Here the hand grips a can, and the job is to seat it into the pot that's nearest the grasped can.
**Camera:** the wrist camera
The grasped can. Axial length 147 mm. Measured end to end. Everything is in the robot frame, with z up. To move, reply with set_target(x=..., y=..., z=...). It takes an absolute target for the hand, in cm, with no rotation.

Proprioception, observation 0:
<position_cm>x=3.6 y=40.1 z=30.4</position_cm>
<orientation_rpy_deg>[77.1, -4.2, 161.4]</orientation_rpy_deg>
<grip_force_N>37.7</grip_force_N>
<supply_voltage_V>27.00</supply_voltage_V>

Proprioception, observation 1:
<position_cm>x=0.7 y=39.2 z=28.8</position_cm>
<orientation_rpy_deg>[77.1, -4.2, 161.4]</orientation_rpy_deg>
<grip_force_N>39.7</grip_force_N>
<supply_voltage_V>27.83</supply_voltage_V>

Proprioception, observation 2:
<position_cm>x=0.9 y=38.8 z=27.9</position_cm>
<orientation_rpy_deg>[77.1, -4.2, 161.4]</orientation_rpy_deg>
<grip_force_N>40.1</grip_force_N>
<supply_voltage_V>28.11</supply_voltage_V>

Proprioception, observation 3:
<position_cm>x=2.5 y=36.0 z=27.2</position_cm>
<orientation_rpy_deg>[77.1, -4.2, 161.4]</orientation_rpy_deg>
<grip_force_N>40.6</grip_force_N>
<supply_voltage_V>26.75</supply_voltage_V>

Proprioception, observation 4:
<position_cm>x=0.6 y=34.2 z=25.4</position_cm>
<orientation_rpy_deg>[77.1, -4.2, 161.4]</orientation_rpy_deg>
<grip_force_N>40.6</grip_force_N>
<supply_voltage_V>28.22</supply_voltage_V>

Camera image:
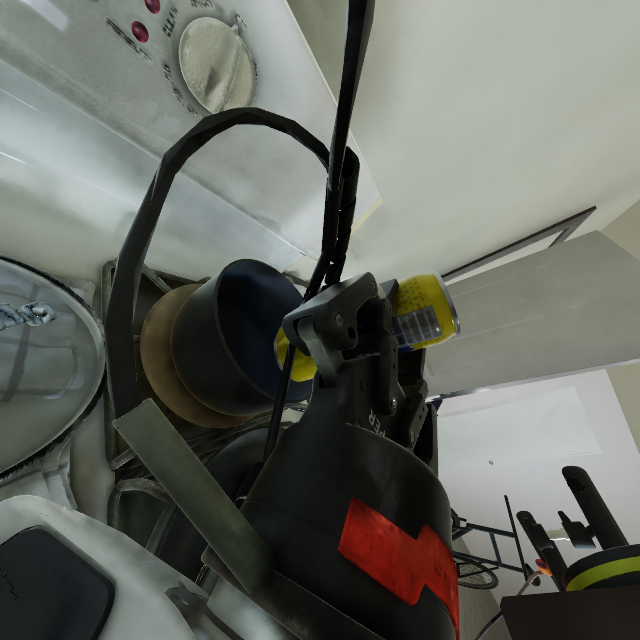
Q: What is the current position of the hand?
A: x=0.6 y=34.2 z=25.4
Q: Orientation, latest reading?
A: [77.1, -4.2, 161.4]
